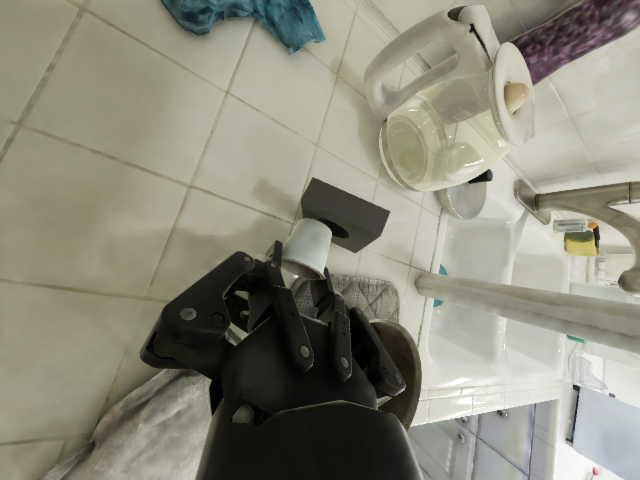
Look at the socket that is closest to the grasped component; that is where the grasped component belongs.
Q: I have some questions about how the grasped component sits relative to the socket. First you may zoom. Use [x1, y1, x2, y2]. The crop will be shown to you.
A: [260, 190, 370, 300]
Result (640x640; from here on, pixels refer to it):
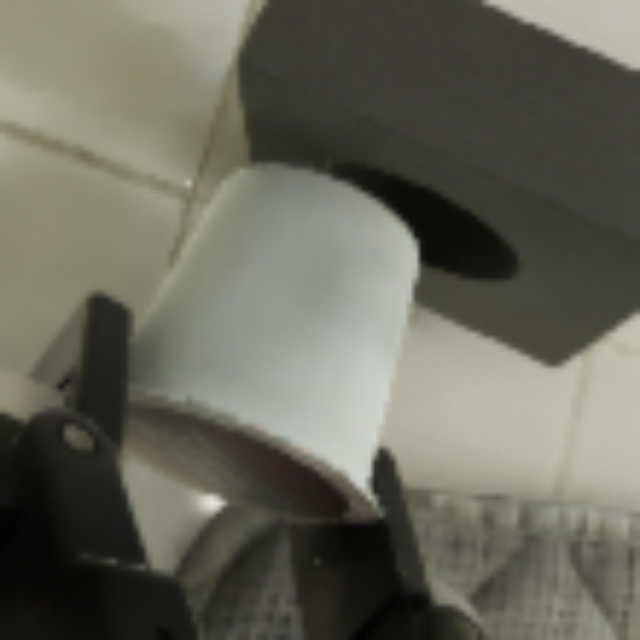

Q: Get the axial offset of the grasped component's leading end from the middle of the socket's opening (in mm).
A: 7 mm

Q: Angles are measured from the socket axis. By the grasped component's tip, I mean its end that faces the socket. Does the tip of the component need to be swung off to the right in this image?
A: Yes.

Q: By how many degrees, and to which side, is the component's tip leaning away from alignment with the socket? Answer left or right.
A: 4 degrees, left

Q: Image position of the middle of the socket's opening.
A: (409, 223)

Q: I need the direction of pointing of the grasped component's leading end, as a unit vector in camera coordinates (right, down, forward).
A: [0.32, -0.85, 0.42]

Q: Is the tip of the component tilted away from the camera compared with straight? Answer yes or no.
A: yes

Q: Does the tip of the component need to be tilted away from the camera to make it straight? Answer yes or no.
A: no

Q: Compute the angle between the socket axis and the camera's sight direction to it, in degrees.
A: 73 degrees

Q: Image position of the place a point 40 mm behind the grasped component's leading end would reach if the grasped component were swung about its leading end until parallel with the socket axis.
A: (215, 437)

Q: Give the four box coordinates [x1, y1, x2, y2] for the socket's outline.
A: [303, 159, 519, 280]

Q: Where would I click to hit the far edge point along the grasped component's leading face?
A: (305, 267)

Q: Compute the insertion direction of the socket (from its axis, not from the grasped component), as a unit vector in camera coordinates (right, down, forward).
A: [0.42, -0.88, 0.22]

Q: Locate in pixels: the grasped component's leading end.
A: (320, 224)

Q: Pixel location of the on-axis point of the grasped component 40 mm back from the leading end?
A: (235, 436)

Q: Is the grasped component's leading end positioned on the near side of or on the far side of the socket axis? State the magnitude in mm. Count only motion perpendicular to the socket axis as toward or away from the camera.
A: Hard to tell from this view: somewhere between 13 mm to the near side and 2 mm to the far side. A closer look or another angle would help.
